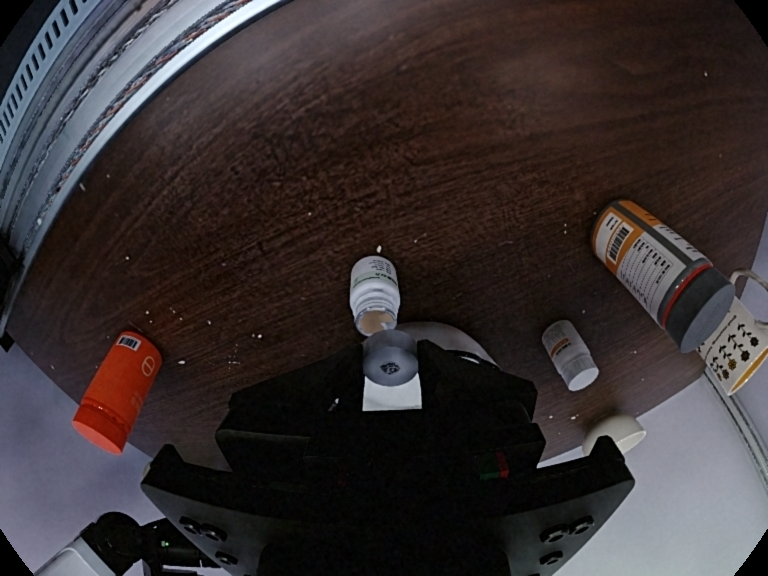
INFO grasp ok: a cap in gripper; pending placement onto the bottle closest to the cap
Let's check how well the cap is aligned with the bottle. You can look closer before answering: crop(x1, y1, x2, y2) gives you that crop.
crop(340, 250, 480, 390)
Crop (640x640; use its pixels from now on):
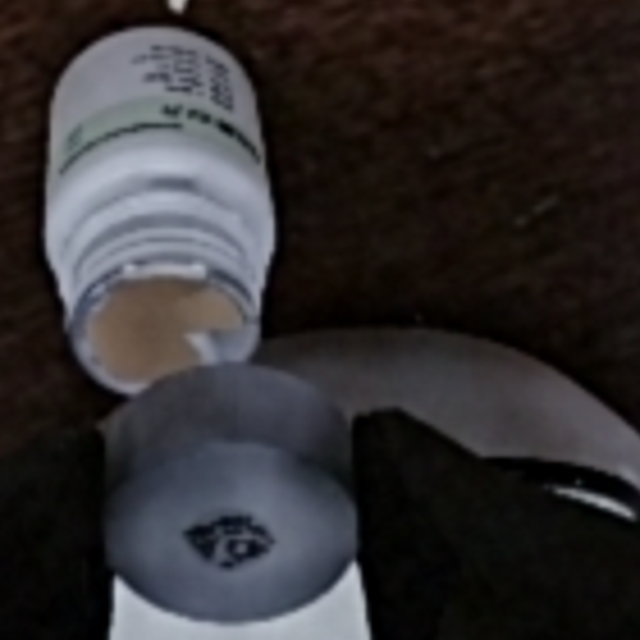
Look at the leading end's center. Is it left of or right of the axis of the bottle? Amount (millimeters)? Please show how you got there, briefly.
Leading end at [230, 460], bottle at [165, 335]
Gap along the axis ≈ 25.2 mm
Pushed straight on, it lands at [215, 297]
Its miss has a component of 53.0 px right
Scale that way ≈ 8.61 px/mm
Offset = 53.0 / 8.61 = 6.2 mm
=> right, 6.2 mm
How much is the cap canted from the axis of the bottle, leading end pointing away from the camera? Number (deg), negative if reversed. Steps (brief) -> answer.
Leading end at [230, 460]
10 mm back along its center line: [230, 527]
If it were straight, that would be at [237, 535]
The difference has a component of 7.7 px toward the camera
At about 6.43 px/mm, that's 7.7 / 6.43 = 1.2 mm
Its back end leans asin(1.2 / 10) = 7° that way, so its leading end points away from the camera
=> 7
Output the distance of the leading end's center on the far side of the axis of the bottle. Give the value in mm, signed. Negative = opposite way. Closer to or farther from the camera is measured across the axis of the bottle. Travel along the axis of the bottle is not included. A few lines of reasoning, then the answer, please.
Leading end at [230, 460], bottle at [165, 335]
Gap along the axis ≈ 25.2 mm
Pushed straight on, it lands at [215, 297]
Its miss has a component of 34.1 px toward the camera
Scale that way ≈ 6.36 px/mm
Offset = 34.1 / 6.36 = 5.4 mm
=> -5.4
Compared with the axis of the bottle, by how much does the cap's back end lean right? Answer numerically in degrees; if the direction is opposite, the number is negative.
-4
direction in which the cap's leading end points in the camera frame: [0.02, -0.50, 0.87]
